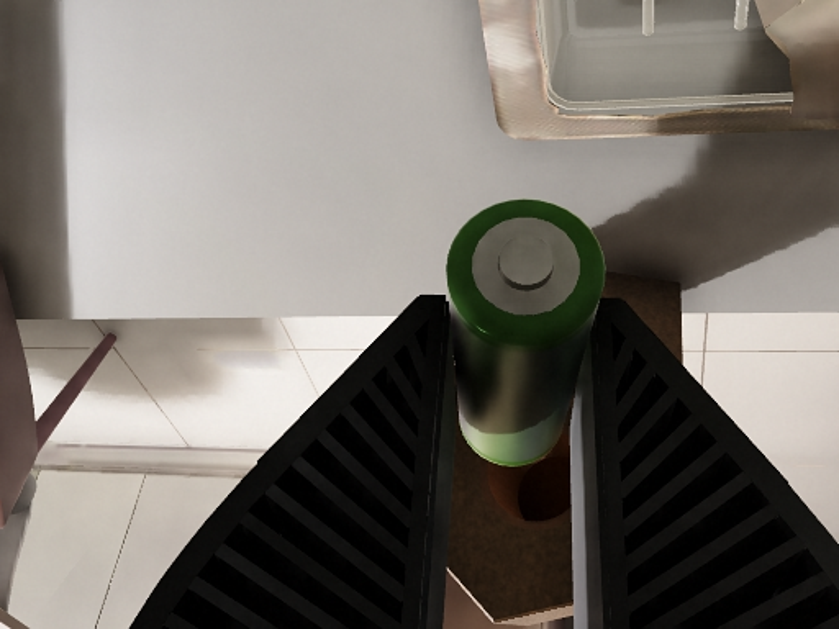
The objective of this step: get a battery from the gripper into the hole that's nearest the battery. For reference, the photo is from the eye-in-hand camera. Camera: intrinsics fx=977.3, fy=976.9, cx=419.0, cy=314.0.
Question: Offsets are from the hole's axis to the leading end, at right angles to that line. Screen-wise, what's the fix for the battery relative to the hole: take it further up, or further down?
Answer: Take it further down on the screen.

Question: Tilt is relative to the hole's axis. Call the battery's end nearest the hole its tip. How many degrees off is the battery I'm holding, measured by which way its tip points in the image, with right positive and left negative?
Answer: -11°

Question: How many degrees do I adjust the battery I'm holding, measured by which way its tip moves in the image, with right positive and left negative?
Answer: 11°

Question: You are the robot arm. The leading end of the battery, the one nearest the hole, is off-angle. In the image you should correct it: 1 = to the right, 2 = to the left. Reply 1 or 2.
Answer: 1

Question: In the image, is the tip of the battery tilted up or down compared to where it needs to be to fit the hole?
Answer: down

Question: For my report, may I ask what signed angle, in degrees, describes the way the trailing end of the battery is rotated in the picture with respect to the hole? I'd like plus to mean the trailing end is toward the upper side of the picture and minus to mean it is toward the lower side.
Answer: +3°

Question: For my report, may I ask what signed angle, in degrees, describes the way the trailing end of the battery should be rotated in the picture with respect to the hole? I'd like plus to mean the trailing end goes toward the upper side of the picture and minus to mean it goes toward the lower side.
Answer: -3°
